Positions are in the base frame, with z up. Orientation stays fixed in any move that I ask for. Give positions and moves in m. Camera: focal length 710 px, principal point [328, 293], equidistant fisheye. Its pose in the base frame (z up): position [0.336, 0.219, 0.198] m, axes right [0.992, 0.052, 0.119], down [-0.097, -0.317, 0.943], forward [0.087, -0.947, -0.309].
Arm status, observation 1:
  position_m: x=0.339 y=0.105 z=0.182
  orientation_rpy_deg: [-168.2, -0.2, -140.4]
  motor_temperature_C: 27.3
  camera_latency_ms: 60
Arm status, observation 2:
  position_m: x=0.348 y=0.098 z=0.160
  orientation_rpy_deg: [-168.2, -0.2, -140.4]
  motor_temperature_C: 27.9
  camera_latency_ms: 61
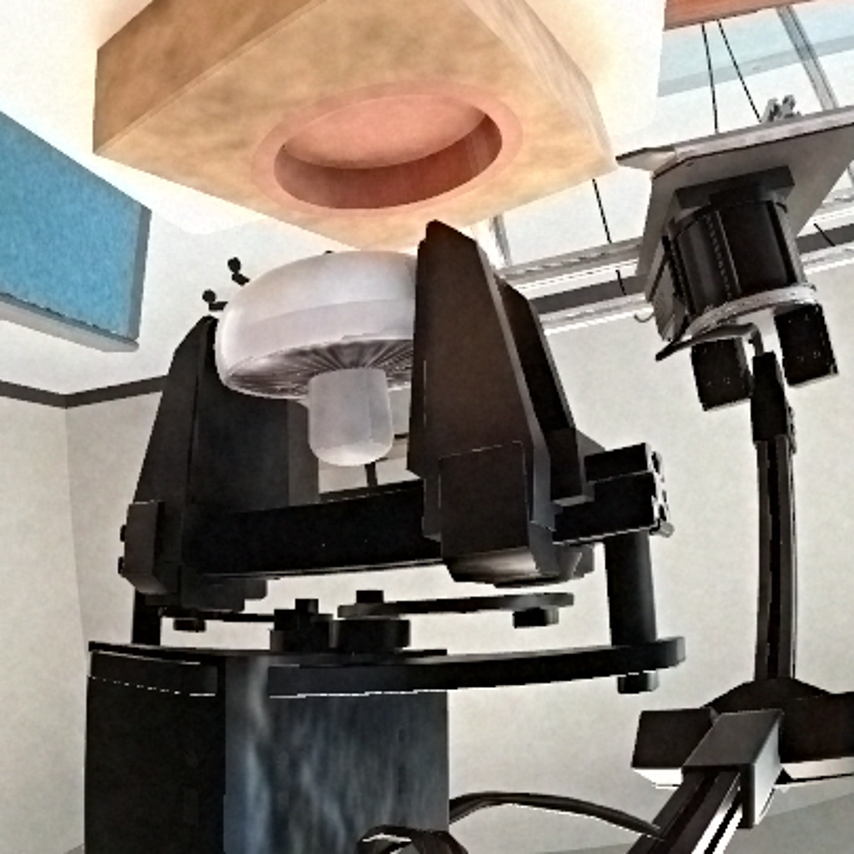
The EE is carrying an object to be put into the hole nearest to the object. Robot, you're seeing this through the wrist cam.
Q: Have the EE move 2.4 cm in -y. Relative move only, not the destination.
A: x=0.000 y=-0.024 z=0.000
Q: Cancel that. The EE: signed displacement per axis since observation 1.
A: x=0.009 y=-0.007 z=-0.022
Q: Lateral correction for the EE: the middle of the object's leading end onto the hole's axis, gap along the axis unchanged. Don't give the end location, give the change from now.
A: x=0.014 y=-0.006 z=0.000
